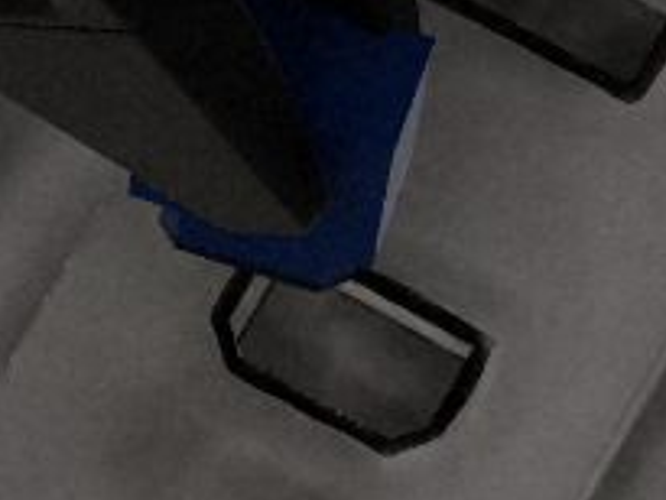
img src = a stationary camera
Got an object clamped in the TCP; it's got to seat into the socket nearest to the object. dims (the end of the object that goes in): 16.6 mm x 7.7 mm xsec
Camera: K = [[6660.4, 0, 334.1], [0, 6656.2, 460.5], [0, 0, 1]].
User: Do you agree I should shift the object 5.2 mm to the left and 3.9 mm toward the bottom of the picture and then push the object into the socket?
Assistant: No. That move goes the wrong way. Swing the object's tail end 10 degrees to the left and 20 degrees toward the bottom of the picture, pivoting on its leading end. Turn it 13 degrees clockwise, as seen from its tail end. Shift the object 5.2 mm to the right and 3.9 mm toward the bottom of the picture. Then push it straight in.

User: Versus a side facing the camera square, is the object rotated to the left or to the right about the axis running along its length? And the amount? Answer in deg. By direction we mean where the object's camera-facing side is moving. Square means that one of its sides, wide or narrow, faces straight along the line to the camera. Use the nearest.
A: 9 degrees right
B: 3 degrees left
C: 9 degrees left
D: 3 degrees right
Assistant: C
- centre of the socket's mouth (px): (344, 344)
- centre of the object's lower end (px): (260, 234)
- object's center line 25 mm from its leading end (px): (288, 67)
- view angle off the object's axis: 33 degrees
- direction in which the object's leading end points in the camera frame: [-0.10, 0.51, 0.86]
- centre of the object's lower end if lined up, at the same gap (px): (321, 279)
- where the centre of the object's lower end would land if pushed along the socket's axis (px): (285, 301)
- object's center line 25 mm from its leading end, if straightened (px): (233, 165)
